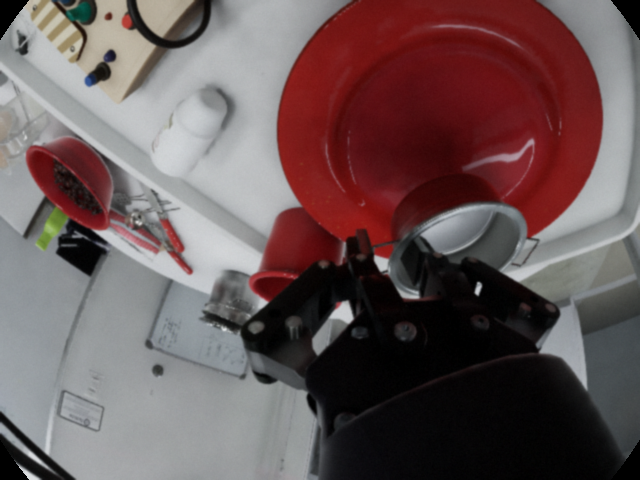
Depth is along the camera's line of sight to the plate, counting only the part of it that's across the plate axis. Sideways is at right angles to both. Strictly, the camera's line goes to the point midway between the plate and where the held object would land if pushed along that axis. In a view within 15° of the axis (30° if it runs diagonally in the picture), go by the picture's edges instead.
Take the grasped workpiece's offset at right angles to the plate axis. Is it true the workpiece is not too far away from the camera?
No
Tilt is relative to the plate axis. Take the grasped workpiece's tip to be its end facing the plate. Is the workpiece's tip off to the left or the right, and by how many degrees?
The left, 10°
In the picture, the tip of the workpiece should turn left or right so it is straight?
right
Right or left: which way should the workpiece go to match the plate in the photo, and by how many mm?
Right, 22.7 mm
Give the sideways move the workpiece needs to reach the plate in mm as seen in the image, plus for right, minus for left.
+22.7 mm
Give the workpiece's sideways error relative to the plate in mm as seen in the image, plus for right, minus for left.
-22.7 mm
